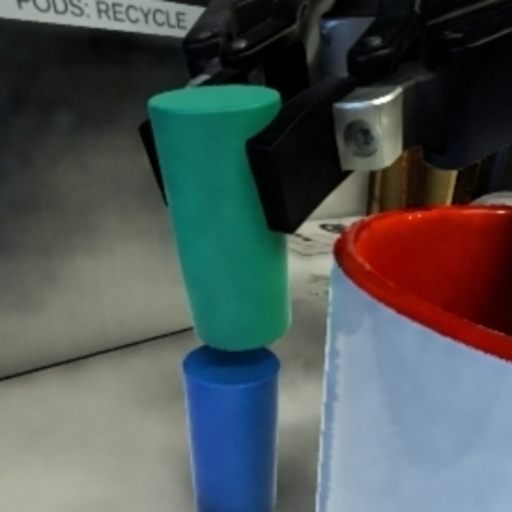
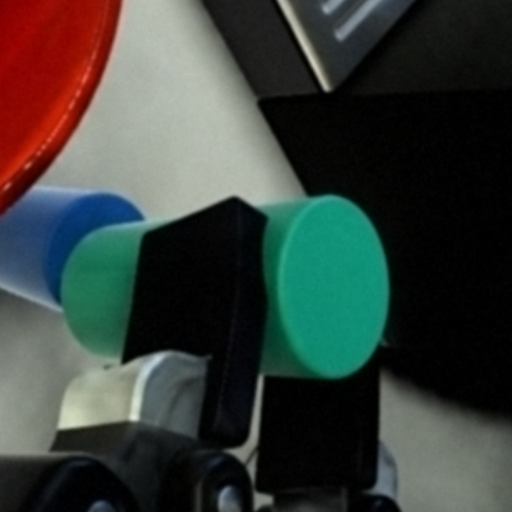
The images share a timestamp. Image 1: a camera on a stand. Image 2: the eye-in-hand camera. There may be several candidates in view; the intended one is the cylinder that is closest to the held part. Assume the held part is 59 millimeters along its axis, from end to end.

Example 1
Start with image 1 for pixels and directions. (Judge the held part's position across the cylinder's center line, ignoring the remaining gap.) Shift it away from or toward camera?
Toward

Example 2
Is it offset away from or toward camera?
Away

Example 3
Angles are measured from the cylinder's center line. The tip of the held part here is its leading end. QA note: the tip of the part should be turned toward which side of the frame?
Left

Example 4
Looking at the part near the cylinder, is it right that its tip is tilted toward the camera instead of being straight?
No

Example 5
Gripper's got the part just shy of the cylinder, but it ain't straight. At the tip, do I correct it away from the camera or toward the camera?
Toward

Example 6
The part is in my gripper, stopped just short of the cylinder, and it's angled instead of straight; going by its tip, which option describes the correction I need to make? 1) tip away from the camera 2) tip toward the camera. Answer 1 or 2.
2

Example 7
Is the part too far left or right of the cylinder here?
right

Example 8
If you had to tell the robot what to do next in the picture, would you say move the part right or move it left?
I'd say move it left.
